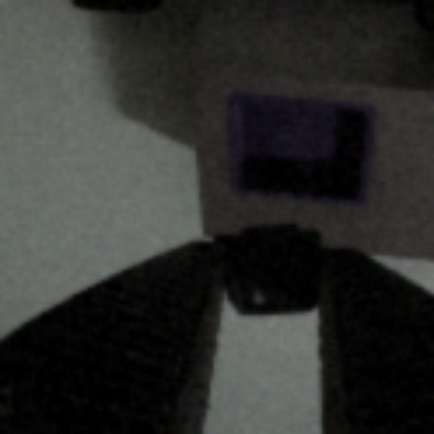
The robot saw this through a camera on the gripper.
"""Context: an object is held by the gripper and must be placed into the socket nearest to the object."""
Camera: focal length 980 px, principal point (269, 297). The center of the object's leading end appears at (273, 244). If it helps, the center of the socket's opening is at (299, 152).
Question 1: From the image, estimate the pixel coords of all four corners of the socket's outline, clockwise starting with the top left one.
(235, 99), (367, 111), (358, 200), (239, 188)
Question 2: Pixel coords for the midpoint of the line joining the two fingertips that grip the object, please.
(272, 261)
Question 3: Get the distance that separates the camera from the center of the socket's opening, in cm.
18.6 cm
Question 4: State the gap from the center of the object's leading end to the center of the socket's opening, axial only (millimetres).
22
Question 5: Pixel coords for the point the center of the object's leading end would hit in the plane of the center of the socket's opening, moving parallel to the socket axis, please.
(289, 153)
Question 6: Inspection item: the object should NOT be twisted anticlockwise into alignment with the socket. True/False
True
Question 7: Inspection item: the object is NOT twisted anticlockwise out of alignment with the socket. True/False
False
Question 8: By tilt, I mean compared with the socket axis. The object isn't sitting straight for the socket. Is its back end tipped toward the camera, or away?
Toward
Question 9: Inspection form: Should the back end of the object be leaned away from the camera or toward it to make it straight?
The back end should be leaned 5° away from the camera.
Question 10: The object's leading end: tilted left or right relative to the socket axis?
Left
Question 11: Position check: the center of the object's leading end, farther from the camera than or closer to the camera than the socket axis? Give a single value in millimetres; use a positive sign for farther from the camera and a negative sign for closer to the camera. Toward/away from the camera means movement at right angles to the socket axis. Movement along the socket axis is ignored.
+1
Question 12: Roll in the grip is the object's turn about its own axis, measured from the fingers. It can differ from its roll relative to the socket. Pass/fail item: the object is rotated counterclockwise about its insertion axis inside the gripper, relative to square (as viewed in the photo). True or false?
True
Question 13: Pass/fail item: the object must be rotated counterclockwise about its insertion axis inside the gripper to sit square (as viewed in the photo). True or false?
False
